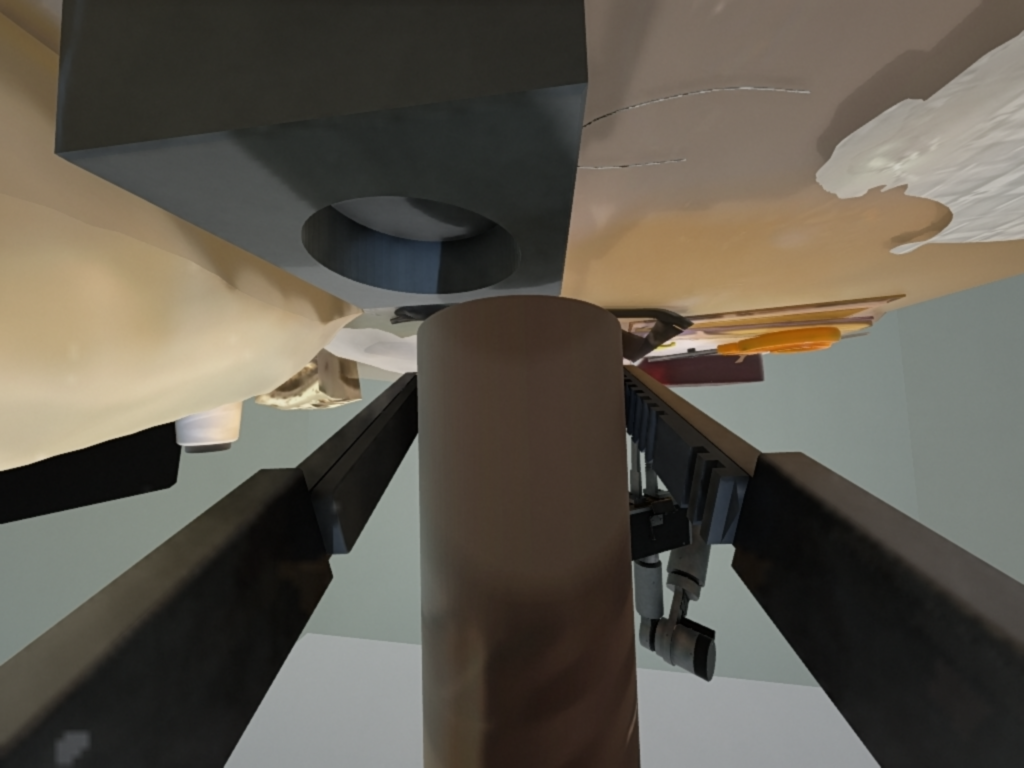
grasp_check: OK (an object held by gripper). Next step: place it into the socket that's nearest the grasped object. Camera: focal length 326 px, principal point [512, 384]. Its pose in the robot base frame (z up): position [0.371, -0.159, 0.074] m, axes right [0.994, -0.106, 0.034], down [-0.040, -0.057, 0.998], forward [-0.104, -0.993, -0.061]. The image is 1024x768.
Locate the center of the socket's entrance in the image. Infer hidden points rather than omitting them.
[420, 260]

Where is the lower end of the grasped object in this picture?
[518, 336]

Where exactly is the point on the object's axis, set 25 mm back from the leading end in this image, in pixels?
[521, 423]

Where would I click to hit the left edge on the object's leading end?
[418, 334]

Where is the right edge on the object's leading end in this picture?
[611, 337]

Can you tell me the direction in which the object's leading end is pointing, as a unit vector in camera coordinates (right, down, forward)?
[-0.03, -0.98, 0.18]

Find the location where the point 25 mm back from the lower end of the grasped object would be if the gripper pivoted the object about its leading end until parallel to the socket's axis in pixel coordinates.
[521, 423]

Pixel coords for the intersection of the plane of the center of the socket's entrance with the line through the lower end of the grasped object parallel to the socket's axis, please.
[515, 259]

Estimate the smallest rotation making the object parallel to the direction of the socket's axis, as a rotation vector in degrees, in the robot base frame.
[7, 0, 0]

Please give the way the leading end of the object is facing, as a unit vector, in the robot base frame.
[-0.01, -0.12, -0.99]

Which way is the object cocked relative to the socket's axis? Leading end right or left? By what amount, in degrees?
1° right

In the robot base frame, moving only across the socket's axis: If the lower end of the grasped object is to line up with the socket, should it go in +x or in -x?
-x

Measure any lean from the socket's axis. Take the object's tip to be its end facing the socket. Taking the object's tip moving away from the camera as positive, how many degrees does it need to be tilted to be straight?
-7°

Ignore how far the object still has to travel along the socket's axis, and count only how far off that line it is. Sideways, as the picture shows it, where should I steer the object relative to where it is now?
Further left

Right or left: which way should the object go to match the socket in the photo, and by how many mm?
Left, 27 mm
